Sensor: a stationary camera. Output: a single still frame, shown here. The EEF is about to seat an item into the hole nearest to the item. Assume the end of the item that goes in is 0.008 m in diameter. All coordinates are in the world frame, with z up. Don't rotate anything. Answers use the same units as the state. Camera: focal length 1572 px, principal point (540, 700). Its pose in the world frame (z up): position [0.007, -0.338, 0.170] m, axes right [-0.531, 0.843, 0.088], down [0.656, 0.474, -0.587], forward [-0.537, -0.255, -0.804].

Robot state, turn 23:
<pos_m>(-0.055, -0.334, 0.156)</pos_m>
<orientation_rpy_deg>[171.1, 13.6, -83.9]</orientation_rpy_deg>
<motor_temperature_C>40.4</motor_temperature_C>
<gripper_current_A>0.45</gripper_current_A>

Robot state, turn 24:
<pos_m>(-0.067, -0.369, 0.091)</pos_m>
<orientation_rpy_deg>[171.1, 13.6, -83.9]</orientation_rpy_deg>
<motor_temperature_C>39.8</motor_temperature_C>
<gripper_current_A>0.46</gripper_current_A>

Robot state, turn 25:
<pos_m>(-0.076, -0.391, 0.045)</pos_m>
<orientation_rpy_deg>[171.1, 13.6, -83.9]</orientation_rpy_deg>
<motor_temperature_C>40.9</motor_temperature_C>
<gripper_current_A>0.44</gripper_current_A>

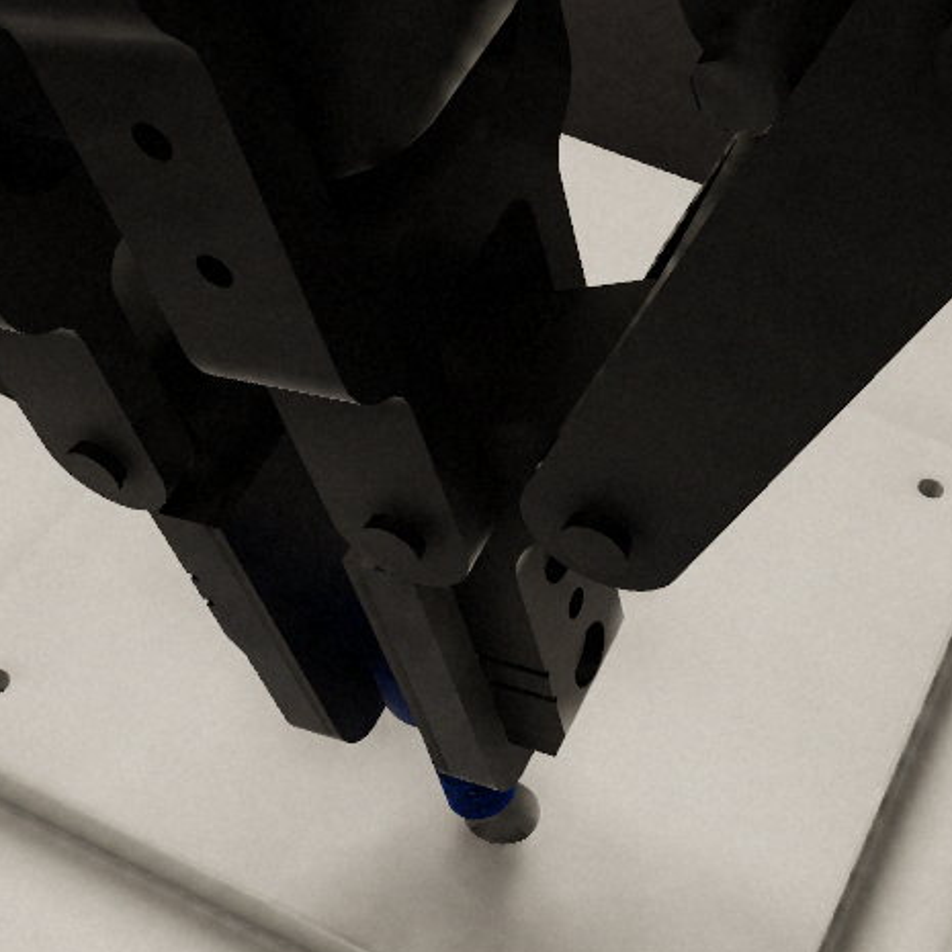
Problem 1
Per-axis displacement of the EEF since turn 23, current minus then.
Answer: (-0.021, -0.057, -0.111)
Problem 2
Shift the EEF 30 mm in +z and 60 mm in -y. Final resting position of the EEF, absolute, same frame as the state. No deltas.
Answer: (-0.076, -0.451, 0.075)
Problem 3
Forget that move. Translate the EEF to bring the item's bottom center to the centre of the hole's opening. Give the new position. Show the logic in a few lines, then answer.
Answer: Now at (-0.076, -0.391, 0.045)
Move by (-0.002, 0.002, -0.005)
x: -0.076 - 0.002 = -0.078
y: -0.391 + 0.002 = -0.389
z: 0.045 - 0.005 = 0.040
Answer: (-0.078, -0.389, 0.040)
